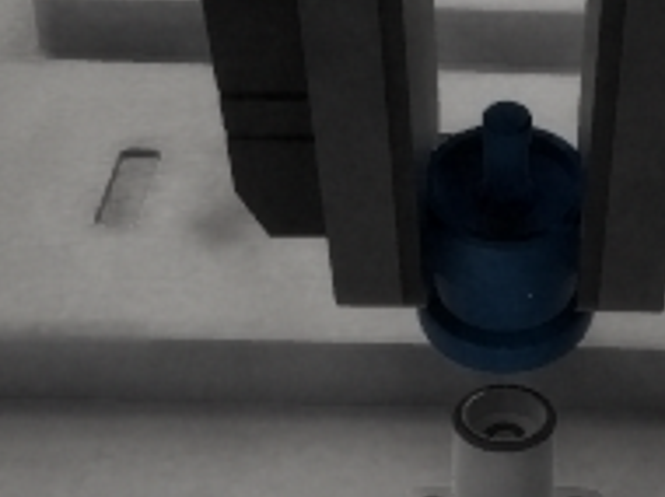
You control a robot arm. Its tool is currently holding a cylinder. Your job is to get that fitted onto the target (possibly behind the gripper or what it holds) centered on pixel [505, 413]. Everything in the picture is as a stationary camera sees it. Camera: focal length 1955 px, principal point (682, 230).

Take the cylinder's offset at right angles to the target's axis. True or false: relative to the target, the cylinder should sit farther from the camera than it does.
False
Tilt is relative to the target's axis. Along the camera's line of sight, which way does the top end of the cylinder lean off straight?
Toward the camera
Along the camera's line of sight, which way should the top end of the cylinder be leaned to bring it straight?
Away from the camera
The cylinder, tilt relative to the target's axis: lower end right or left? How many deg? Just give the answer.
0.2° right
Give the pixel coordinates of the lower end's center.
(506, 308)
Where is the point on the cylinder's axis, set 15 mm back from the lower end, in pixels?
(507, 182)
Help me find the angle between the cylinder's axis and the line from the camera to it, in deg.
39.8
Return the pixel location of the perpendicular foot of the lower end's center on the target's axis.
(505, 351)
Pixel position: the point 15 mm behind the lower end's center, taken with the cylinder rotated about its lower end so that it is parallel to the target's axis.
(508, 153)
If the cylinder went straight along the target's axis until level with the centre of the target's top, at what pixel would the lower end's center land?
(505, 369)
